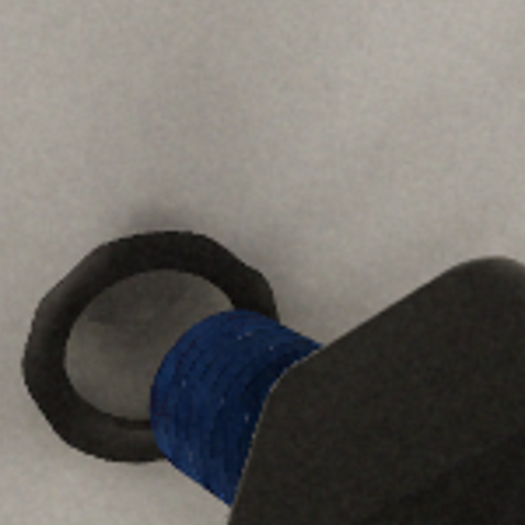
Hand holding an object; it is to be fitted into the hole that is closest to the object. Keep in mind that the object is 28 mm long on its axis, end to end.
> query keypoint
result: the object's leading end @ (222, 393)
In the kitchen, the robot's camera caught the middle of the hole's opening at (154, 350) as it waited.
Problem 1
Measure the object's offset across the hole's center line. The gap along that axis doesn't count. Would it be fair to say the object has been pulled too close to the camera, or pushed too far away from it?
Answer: pushed
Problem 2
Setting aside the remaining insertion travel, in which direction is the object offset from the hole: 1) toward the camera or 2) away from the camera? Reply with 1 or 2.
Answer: 2
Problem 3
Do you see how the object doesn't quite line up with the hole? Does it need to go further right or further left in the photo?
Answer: It needs to go further left.
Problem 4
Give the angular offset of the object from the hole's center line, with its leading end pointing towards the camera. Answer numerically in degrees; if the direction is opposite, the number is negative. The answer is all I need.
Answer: -13
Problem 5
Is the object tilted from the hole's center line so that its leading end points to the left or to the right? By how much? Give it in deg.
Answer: 18 degrees left
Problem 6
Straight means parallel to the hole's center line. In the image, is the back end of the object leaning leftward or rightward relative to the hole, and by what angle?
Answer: Rightward, 18°
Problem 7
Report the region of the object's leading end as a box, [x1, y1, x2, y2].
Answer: [144, 306, 298, 481]
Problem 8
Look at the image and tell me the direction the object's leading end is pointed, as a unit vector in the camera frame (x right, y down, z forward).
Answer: [-0.50, 0.05, 0.87]
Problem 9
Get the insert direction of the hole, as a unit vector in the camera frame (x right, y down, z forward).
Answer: [-0.27, -0.26, 0.93]
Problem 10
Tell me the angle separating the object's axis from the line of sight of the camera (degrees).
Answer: 28
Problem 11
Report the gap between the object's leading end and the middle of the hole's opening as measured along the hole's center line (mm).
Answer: 3.7
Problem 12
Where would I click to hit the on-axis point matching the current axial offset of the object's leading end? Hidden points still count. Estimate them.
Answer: (167, 392)
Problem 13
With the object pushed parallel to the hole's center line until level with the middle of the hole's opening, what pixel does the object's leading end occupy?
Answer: (208, 352)
